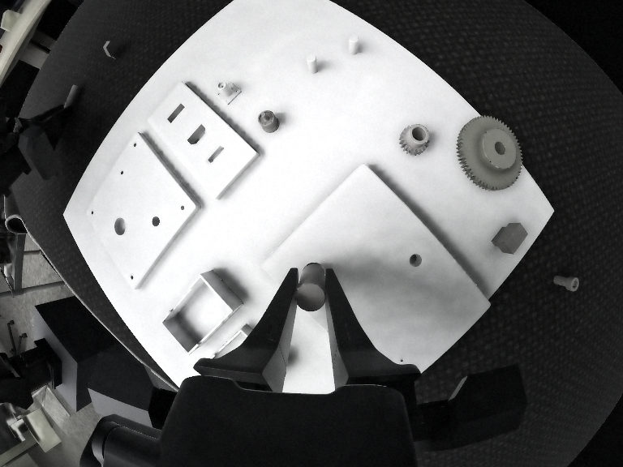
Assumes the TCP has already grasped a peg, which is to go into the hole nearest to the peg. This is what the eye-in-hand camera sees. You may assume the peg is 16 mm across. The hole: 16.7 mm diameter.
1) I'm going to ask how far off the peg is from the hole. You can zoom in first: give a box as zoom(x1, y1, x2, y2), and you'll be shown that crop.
zoom(280, 240, 380, 340)
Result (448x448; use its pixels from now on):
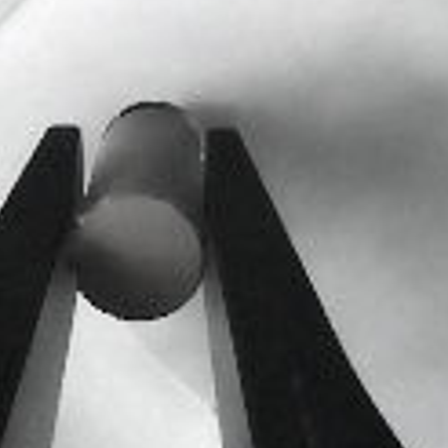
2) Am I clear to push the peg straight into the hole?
No. Tilt the peg's tail end 4° left and 4° up in the image, pivoting on its leading end. Then guide it straight in.
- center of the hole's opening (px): [154, 153]
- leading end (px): [151, 158]
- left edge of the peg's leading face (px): [99, 158]
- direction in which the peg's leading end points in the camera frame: [0.04, -0.08, 1.00]
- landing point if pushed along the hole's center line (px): [153, 154]
